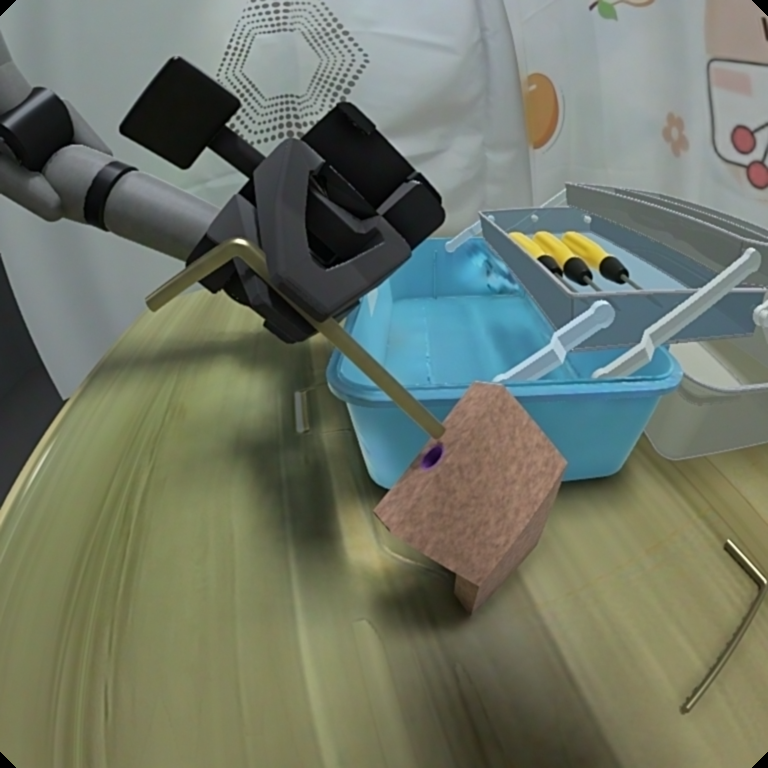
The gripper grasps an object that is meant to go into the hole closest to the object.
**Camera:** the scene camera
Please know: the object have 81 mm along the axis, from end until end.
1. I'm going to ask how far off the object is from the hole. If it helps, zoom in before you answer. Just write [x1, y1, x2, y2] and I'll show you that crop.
[350, 360, 500, 510]
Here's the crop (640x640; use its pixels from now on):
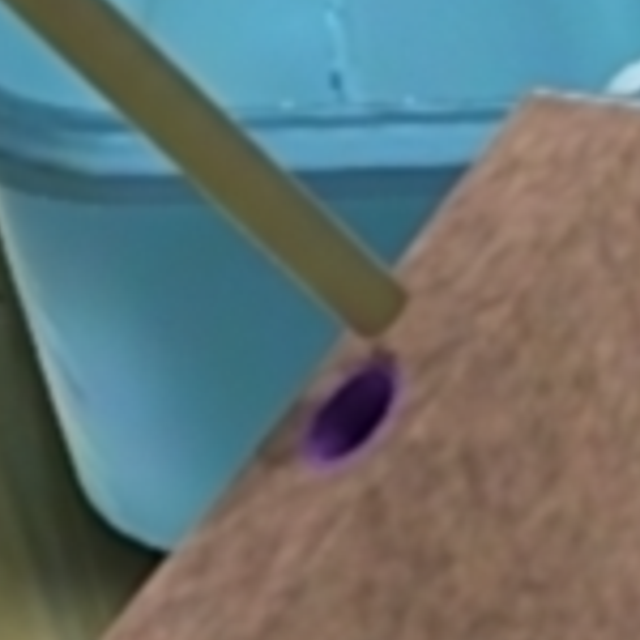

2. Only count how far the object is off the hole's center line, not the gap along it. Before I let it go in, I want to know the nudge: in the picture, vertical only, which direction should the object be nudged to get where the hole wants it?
Down

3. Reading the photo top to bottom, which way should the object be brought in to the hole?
Toward the bottom

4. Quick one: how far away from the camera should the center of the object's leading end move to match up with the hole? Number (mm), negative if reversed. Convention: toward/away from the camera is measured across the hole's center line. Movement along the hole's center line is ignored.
+0.2

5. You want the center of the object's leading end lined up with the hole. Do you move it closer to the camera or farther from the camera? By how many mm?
Farther, 0.2 mm
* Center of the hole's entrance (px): (351, 414)
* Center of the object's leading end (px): (381, 311)
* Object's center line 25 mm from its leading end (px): (109, 57)
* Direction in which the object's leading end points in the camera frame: [0.69, 0.64, 0.33]
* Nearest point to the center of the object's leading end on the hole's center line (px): (315, 383)
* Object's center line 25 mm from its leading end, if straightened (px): (105, 59)
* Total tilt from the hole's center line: 1°
